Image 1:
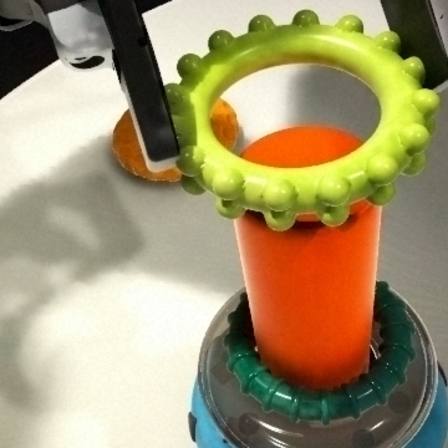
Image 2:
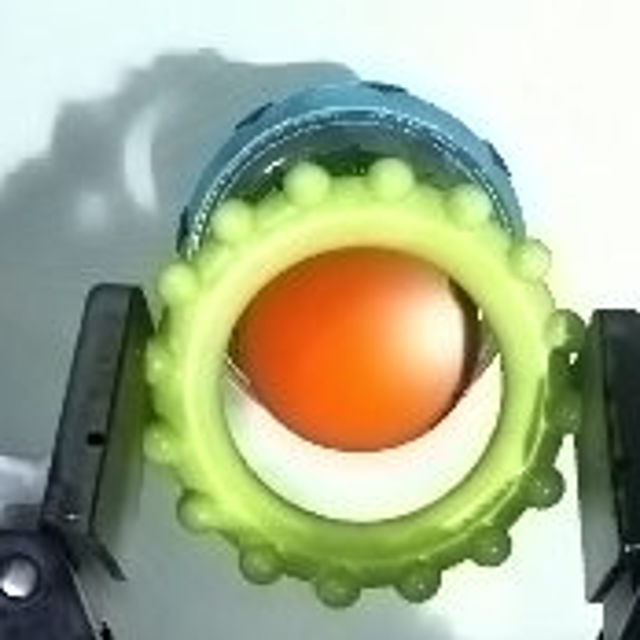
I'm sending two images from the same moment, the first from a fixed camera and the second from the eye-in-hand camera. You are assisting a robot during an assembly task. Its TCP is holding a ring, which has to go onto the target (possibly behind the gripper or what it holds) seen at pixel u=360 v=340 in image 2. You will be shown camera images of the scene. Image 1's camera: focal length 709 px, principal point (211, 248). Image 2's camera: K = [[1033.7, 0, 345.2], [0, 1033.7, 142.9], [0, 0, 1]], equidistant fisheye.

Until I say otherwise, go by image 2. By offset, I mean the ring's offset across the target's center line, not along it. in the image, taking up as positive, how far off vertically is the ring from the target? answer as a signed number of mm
-4.8 mm

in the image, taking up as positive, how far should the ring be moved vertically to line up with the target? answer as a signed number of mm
+4.8 mm

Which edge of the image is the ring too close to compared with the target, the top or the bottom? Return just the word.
bottom

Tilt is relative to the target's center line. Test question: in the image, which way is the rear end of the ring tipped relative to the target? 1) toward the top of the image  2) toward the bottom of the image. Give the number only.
1

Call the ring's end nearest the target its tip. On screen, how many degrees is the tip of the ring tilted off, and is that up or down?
5°, down

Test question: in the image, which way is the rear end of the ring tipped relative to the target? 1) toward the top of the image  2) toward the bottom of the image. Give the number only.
1
